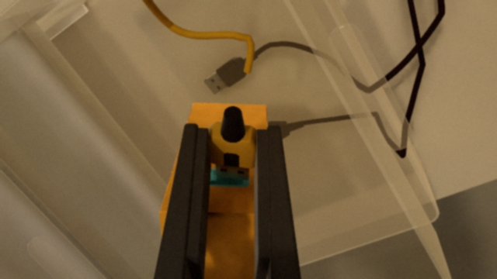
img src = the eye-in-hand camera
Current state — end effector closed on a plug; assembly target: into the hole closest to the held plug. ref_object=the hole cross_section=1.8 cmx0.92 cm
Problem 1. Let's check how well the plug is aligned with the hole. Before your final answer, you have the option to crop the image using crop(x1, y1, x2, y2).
crop(120, 50, 340, 270)
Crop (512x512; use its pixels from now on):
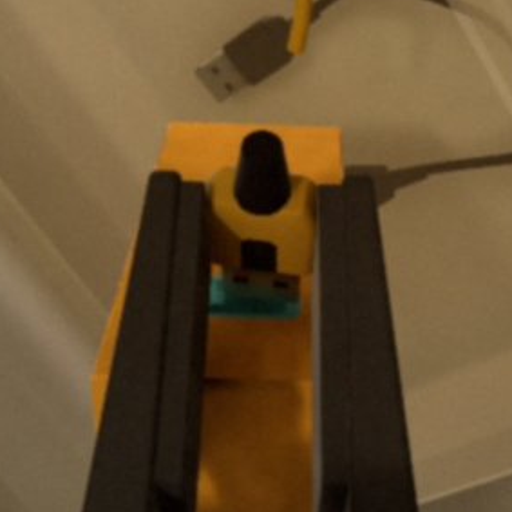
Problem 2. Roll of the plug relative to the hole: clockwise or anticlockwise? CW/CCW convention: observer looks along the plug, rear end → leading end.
clockwise
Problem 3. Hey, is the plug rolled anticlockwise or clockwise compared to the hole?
clockwise
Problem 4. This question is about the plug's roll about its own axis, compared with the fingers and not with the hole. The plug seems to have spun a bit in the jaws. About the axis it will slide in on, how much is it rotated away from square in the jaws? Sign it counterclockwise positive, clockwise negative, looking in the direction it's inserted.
-7°
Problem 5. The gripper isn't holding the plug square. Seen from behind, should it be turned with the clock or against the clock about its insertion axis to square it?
It should be turned against the clock.
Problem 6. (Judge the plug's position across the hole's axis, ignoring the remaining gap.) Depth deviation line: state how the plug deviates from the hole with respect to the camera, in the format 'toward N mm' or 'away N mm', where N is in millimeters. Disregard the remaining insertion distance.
toward 2 mm
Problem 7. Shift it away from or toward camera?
Away
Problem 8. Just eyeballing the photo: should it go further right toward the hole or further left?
It should go further left.
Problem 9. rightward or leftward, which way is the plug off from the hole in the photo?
rightward
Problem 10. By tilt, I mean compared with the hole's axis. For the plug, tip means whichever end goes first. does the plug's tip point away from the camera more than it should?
yes
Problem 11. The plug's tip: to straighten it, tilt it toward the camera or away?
Toward, by 30°.
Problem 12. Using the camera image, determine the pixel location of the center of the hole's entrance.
(230, 296)
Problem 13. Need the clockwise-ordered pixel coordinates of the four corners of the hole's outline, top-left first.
(177, 278), (287, 282), (286, 315), (170, 311)
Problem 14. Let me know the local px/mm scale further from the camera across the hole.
3.6
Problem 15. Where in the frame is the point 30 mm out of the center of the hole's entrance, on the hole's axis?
(229, 124)
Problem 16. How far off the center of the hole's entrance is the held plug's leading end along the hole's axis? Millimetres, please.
3 mm
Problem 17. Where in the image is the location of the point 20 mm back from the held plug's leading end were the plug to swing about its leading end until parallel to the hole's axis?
(264, 173)
